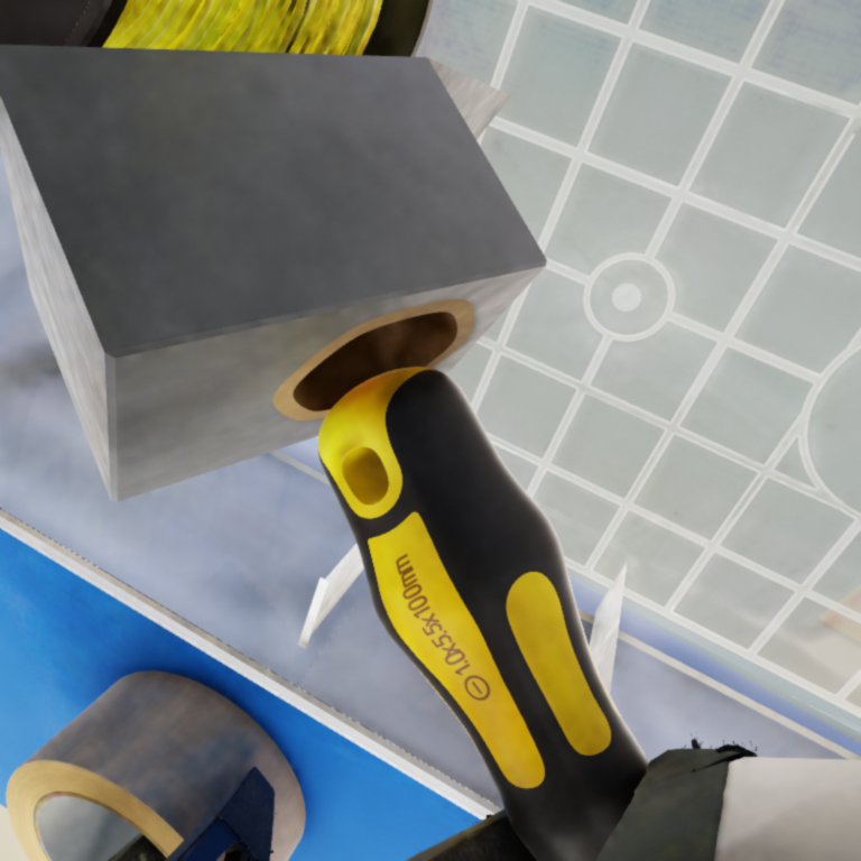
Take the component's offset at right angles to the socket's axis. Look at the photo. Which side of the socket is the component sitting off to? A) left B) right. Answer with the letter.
A
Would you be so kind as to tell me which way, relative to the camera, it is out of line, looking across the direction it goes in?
Away from the camera
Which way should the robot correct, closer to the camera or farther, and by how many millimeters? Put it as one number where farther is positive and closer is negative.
-4.7 mm
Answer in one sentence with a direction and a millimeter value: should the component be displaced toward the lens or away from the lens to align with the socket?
It should be displaced 4.7 mm toward the lens.
